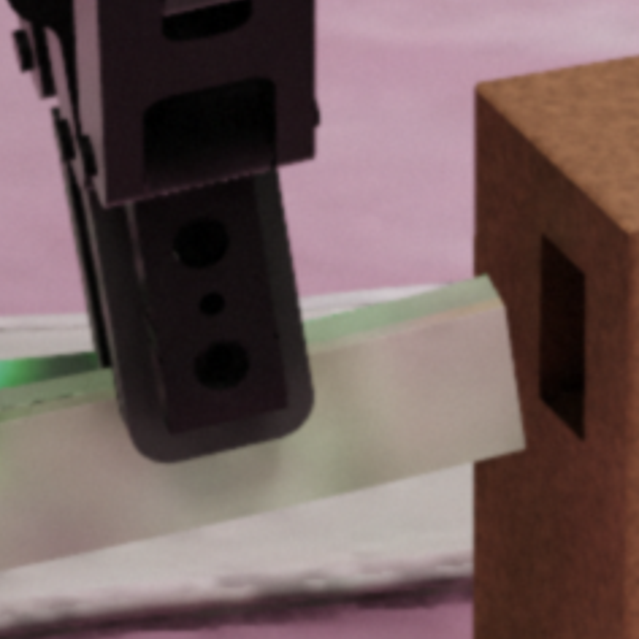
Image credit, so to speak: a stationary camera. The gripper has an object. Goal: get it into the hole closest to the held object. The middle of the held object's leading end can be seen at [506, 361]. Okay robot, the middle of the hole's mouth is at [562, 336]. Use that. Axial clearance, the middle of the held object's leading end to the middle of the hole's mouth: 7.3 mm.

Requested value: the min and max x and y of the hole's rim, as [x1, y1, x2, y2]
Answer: [539, 230, 585, 442]

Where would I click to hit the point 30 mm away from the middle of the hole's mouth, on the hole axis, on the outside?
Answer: [327, 379]

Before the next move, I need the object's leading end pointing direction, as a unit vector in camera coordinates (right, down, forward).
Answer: [0.97, -0.21, 0.11]

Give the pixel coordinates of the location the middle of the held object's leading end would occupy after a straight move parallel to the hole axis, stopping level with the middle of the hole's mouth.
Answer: [562, 350]

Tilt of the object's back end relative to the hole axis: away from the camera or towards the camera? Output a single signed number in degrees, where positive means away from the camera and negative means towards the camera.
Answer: 13

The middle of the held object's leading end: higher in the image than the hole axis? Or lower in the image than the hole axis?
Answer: Lower

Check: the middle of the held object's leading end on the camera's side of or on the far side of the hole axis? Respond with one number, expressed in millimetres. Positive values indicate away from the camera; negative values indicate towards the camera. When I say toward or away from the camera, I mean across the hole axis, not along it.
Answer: 1

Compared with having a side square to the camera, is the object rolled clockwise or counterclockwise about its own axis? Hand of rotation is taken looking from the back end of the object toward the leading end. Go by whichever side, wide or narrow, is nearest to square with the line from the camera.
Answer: Clockwise
